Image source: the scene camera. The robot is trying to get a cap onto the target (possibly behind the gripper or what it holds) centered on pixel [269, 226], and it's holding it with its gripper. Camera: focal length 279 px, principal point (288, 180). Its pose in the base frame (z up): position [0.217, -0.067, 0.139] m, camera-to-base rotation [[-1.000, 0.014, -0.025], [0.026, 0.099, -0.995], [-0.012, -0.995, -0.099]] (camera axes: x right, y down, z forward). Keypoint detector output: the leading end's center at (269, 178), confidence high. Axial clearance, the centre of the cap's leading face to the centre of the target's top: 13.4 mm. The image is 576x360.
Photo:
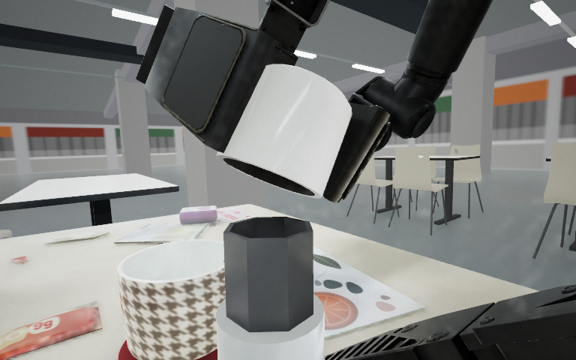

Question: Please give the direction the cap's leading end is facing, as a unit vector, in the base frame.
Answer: [0.37, 0.22, -0.90]
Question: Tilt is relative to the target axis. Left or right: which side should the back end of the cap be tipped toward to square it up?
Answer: Left
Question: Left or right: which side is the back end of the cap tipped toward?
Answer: Right
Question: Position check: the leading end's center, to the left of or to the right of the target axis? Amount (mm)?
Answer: right, 0.3 mm
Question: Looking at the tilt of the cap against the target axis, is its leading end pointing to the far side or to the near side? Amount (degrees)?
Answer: near side, 12°
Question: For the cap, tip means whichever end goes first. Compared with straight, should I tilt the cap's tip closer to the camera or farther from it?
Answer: Farther from the camera.
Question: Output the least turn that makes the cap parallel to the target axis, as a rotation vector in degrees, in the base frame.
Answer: [-13, 22, 0]
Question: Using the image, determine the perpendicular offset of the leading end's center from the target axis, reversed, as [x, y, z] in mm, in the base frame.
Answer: [0.2, 0.2, 0.0]
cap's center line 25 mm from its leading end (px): (301, 97)
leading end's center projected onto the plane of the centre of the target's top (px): (270, 226)
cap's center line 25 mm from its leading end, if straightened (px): (267, 83)
